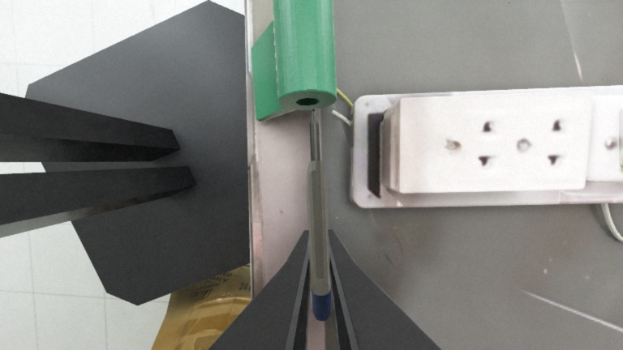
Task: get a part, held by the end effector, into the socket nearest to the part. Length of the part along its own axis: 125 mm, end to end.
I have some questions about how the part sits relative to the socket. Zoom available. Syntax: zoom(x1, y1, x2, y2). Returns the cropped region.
zoom(280, 70, 380, 170)
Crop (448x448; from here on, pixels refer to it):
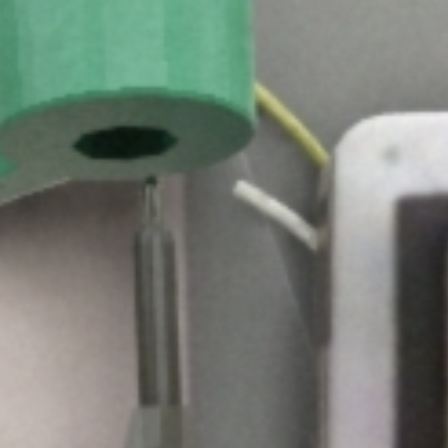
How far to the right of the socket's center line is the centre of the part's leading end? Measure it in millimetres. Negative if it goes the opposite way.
3
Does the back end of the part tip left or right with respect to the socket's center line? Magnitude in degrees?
0.6° left
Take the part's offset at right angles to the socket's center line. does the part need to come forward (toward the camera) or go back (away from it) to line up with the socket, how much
forward, 3 mm
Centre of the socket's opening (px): [125, 144]
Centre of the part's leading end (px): [150, 168]
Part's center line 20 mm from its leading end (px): [157, 328]
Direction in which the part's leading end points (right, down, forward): [-0.04, -1.00, -0.08]
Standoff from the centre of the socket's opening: 2 mm
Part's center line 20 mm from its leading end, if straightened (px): [158, 328]
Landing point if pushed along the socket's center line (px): [149, 151]
